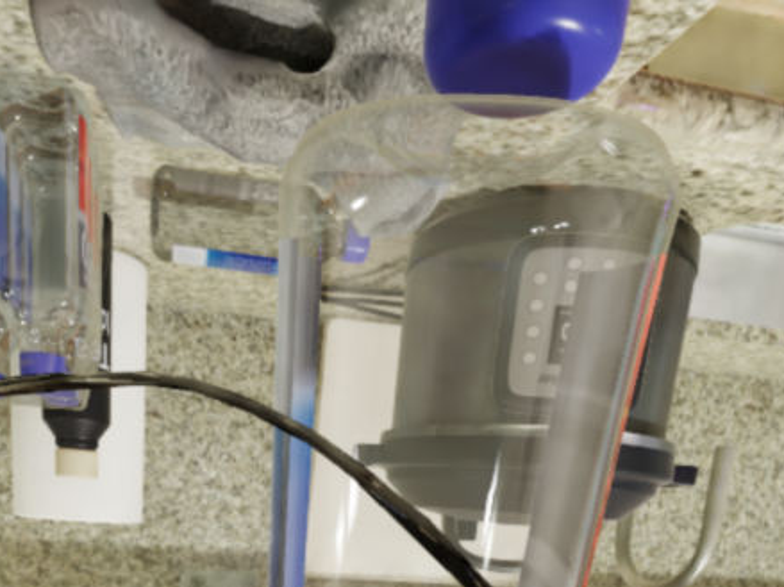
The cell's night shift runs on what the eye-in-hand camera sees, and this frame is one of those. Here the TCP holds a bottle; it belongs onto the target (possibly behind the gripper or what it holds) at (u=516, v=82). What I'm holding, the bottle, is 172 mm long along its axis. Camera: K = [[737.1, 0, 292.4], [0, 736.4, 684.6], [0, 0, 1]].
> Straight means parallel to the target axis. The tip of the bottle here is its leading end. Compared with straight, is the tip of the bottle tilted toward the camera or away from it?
The tip is tilted 13° toward the camera.
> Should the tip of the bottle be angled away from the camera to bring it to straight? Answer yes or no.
yes
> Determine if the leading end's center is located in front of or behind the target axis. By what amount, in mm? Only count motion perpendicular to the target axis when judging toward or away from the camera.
behind, 0.6 mm
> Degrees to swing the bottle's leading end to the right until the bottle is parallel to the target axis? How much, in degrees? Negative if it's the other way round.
-1
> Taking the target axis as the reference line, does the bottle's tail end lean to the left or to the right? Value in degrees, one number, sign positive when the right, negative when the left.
-1
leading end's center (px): (475, 130)
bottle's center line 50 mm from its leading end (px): (434, 445)
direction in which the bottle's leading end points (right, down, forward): [0.05, -0.89, -0.45]
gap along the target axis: 6.4 mm
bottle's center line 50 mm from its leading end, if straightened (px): (439, 448)
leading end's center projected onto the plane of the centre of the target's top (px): (480, 85)
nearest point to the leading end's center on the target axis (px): (510, 128)
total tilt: 13 degrees
